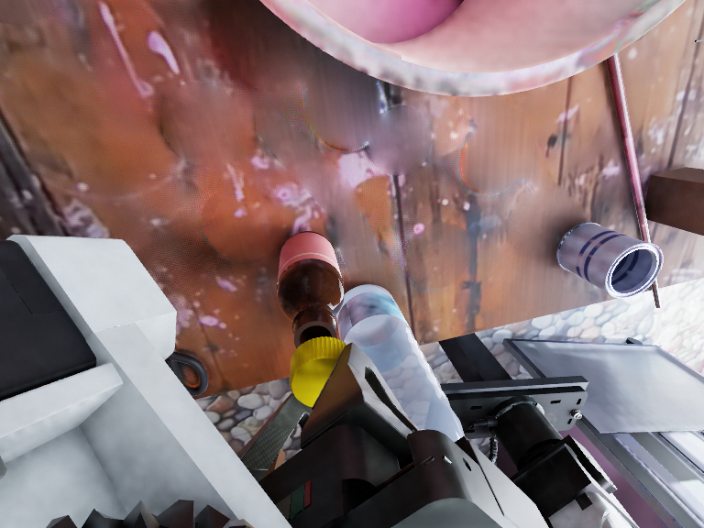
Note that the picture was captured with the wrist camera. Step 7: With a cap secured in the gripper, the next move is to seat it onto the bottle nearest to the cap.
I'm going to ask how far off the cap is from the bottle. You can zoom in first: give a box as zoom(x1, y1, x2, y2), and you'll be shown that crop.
zoom(230, 240, 380, 390)
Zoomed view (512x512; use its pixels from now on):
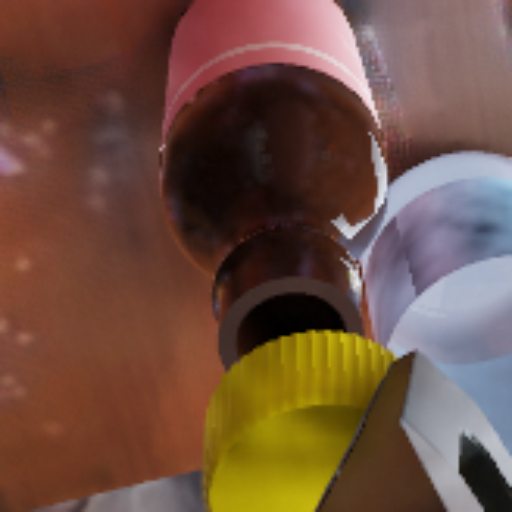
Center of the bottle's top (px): (291, 339)
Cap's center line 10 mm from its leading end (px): (320, 471)
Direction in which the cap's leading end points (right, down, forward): [-0.13, -0.40, 0.91]
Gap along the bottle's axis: 33.5 mm
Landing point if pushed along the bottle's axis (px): (300, 288)
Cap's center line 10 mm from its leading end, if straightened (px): (322, 471)
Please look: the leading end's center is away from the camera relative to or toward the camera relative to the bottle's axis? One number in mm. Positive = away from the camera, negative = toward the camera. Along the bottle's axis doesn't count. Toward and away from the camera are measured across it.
-10.1
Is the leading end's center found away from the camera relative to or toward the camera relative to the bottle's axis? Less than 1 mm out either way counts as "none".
Toward
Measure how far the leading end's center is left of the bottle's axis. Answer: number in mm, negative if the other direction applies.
-2.4
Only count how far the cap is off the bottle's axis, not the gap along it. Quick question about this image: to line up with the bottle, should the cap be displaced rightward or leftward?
It should be displaced leftward.
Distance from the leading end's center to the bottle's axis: 10.4 mm
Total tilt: 2°
